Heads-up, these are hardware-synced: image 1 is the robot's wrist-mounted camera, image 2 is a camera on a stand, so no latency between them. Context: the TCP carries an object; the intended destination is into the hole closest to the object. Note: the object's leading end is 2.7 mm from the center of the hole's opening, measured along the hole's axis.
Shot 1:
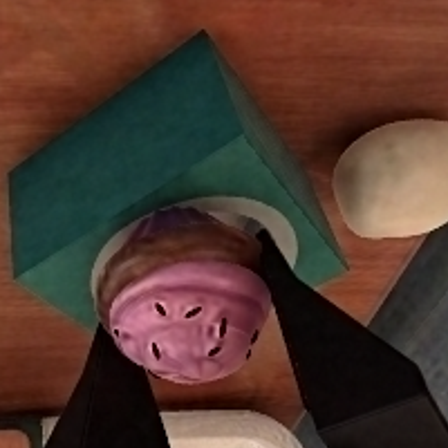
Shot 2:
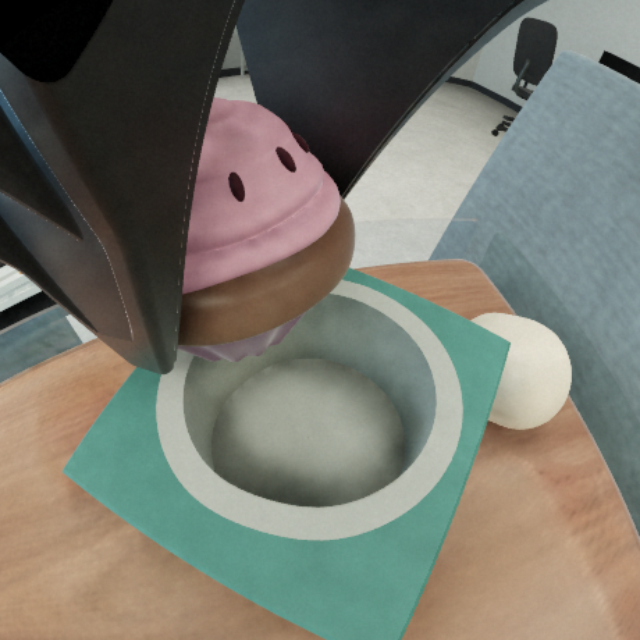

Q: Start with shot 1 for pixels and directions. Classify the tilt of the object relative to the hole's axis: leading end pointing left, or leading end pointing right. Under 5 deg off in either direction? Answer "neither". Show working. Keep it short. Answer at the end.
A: Leading end at (173, 236)
50 mm back along its center line: (200, 369)
If it were straight, that would be at (206, 372)
The difference has a component of 5.9 px left
At about 3.8 px/mm, that's 5.9 / 3.8 = 1.6 mm
Its rear end leans asin(1.6 / 50) = 2° that way, so its leading end points right
Answer: neither
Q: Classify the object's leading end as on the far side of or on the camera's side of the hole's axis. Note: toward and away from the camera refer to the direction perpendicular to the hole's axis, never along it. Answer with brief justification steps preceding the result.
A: Shot 1: leading end at (173, 236), hole at (193, 272)
Shot 2: leading end at (238, 320), hole at (310, 380)
Let g be the gap along the axis, d the offset away from shot 1's camera, and s the offset to the right in shot 1
s ≈ -3.5 mm
In shot 1 it looks -12.5 mm out along the axis: 0.78 g + 0.63 d + 0.01 s = -12.5
In shot 2 it looks 14.4 mm out along the axis: 0.56 g - 0.63 d + 0.54 s = 14.4
Solving: g = 2.9 mm, d = -23.3 mm
Answer: Camera's side
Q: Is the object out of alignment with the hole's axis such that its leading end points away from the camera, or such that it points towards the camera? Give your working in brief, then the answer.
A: If it were straight, the object would be seen about 48° from end-on
It's seen about 46° from end-on
Its rear end leans 48 - 46 = 2° towards the camera, so its leading end points away from the camera
Answer: Away
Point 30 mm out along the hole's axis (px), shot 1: (212, 345)
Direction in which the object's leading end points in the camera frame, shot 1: [-0.07, -0.78, 0.63]
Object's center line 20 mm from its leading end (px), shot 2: (223, 254)
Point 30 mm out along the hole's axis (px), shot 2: (315, 276)
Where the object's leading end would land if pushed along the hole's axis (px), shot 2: (240, 327)
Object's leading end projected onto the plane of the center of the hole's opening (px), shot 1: (171, 230)
